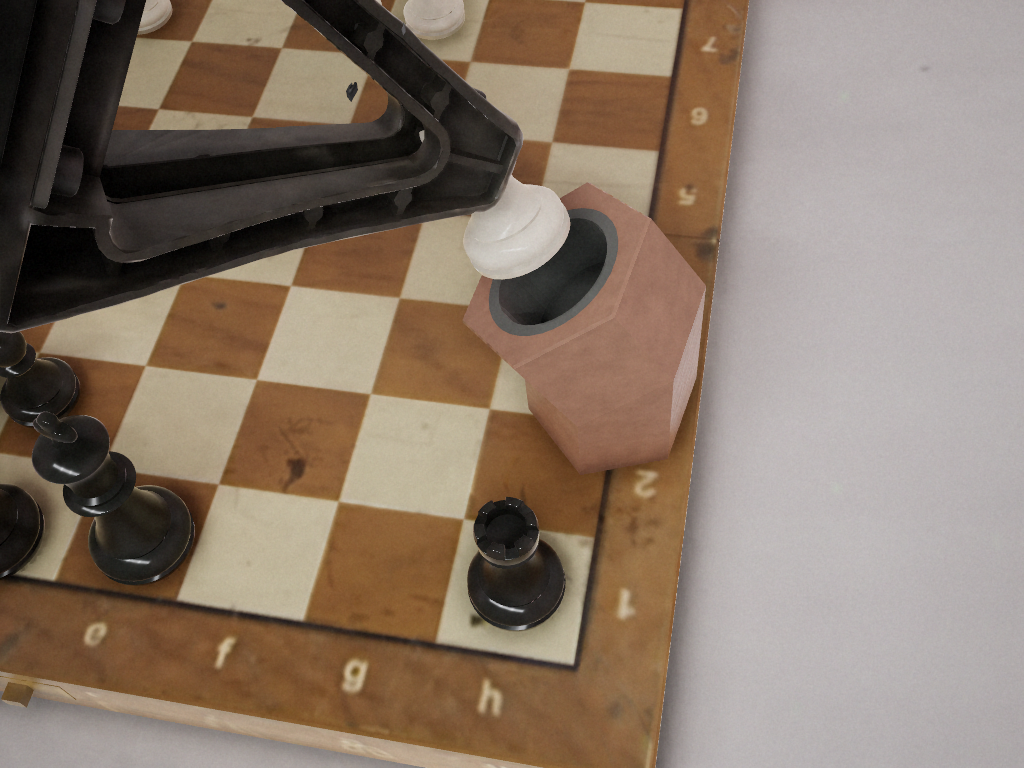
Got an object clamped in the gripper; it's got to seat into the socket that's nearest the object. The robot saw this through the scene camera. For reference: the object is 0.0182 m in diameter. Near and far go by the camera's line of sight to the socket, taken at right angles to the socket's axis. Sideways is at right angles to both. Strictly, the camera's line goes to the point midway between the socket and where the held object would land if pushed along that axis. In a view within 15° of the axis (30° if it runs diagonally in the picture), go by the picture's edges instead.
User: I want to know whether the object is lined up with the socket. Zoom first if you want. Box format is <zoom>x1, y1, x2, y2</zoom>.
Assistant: <zoom>430, 140, 680, 390</zoom>
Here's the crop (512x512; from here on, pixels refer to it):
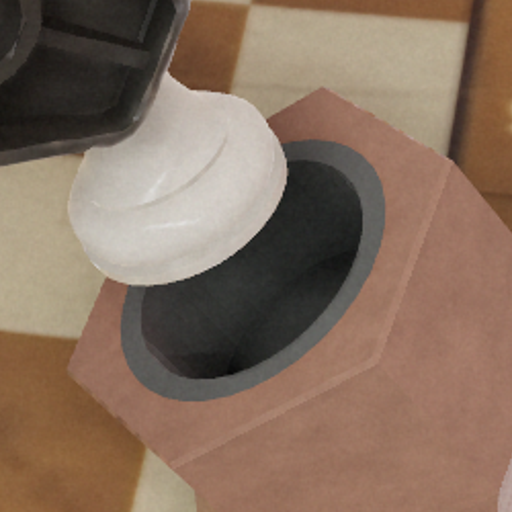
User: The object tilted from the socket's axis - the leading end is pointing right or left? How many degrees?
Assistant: left, 11°
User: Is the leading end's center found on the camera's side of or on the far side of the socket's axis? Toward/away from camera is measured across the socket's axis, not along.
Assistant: camera's side
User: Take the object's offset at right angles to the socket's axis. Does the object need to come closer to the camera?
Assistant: No.
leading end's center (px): x=188, y=208
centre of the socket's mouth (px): x=248, y=267
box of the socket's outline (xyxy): [141, 160, 362, 378]
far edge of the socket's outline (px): x=194, y=211
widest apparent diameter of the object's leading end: 222 px
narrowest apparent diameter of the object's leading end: 129 px
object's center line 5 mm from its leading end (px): x=162, y=164
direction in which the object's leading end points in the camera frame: [0.42, 0.62, 0.66]
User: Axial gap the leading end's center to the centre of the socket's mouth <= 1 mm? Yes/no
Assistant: no
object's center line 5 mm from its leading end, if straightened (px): x=153, y=171
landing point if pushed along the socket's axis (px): x=265, y=288
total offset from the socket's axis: 3.7 mm
